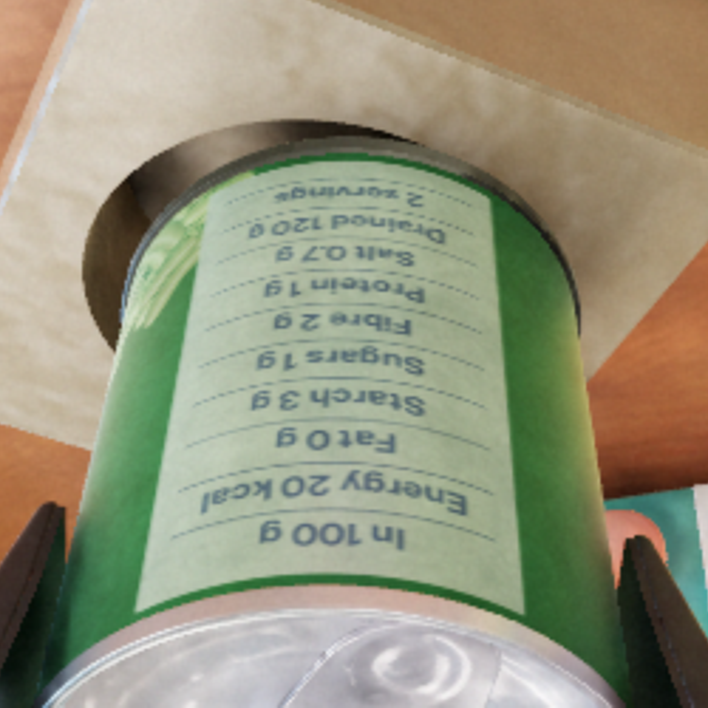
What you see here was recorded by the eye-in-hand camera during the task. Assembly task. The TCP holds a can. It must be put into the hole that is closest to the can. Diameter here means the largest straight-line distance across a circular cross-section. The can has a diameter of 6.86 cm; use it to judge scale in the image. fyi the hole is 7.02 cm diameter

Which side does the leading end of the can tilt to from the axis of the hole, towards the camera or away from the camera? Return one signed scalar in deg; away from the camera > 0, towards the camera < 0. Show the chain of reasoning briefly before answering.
If it were straight, the can would be seen about 48° from end-on
It's seen about 41° from end-on
Its tail end leans 48 - 41 = 7° towards the camera, so its leading end points away from the camera
So: 7
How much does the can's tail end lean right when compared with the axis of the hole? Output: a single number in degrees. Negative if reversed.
1
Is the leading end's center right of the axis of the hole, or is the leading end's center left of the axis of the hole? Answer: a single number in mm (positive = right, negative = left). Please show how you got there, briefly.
Leading end at (352, 323), hole at (311, 295)
Gap along the axis ≈ 5.3 mm
Pushed straight in, it lands at (354, 297)
Its miss has a component of 42.6 px right
Scale that way ≈ 6.51 px/mm
Offset = 42.6 / 6.51 = 6.5 mm
So: 6.5
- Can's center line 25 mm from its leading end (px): (347, 444)
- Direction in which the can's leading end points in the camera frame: [0.00, -0.54, 0.84]
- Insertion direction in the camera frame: [0.03, -0.63, 0.78]
